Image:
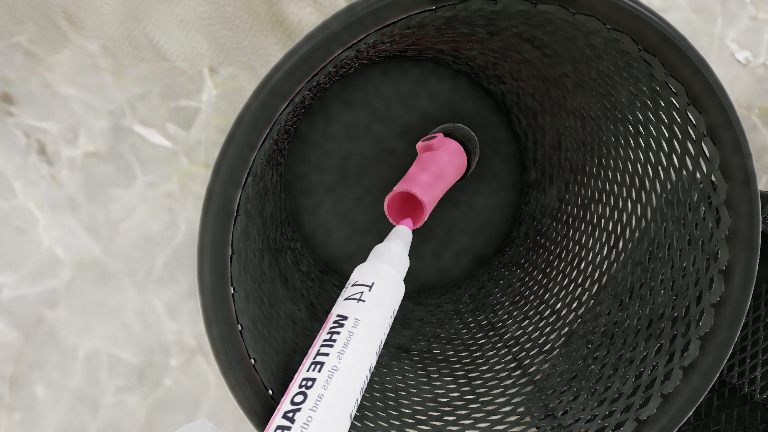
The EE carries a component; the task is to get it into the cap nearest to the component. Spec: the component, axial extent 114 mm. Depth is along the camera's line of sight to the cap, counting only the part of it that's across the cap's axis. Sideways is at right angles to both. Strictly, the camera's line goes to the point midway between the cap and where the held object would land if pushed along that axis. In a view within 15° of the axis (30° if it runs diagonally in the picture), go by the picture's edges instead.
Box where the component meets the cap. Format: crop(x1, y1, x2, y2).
crop(330, 150, 490, 310)
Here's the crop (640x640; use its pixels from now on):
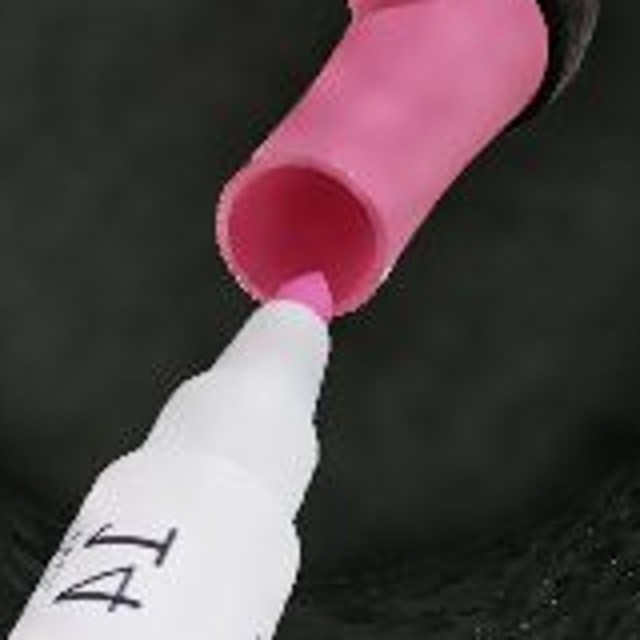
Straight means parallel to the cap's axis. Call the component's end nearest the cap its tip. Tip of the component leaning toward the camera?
Yes
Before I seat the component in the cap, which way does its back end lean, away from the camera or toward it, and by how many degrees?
Away from the camera, by 4 degrees.
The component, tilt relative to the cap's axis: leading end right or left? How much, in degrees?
6 deg left
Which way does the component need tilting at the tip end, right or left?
Right
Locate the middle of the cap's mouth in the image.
(301, 238)
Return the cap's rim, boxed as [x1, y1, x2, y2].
[227, 164, 376, 307]
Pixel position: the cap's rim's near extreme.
(342, 182)
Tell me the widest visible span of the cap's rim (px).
157
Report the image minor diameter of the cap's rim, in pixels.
135
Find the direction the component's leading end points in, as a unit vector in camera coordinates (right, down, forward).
[0.29, -0.52, 0.81]
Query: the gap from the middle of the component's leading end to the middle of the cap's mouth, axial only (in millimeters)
2.9
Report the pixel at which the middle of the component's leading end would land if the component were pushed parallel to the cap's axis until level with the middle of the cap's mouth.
(332, 256)
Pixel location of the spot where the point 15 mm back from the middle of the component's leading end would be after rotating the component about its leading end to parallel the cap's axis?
(230, 397)
